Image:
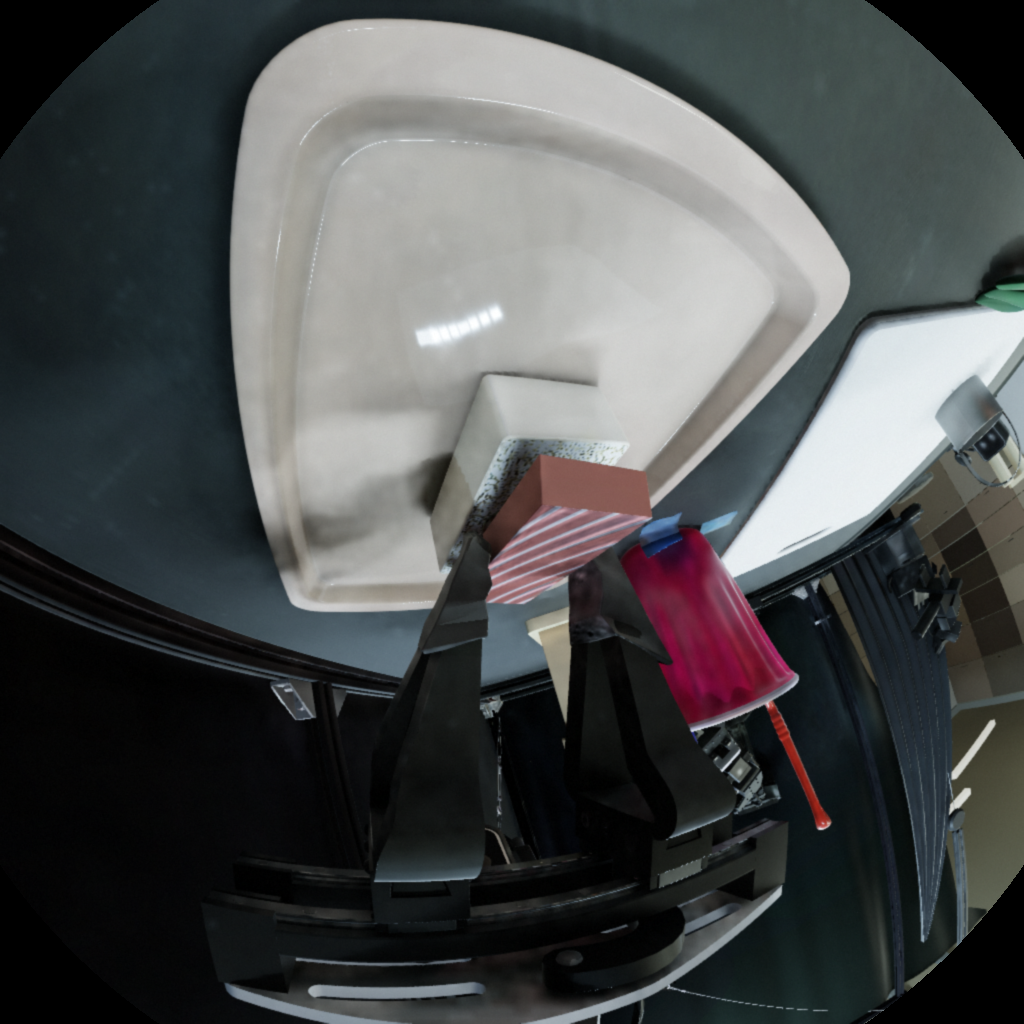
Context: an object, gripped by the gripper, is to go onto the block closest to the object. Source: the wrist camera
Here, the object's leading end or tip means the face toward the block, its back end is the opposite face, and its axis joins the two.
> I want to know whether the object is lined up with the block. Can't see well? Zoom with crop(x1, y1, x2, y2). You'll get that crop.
crop(360, 280, 740, 660)
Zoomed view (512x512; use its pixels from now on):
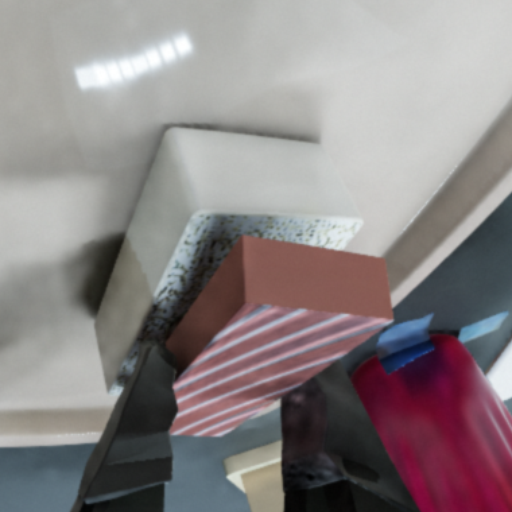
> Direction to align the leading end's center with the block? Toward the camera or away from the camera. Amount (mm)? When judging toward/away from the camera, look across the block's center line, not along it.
7.7 mm away
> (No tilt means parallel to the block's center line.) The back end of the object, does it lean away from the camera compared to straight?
Yes
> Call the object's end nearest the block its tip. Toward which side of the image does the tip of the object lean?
Right
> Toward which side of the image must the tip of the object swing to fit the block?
Left
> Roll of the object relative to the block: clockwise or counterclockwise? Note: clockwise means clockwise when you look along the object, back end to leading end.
Counterclockwise
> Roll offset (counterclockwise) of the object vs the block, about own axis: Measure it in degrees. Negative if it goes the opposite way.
+4
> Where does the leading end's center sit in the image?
[227, 342]
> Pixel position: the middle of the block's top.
[218, 326]
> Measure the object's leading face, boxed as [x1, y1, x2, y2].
[130, 233, 386, 398]
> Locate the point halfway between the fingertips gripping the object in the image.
[231, 346]
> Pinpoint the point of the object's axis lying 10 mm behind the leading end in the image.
[229, 389]
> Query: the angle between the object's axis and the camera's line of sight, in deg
68
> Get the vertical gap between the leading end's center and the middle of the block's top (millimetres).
7.9
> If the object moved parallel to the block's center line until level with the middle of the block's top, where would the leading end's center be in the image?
[216, 309]
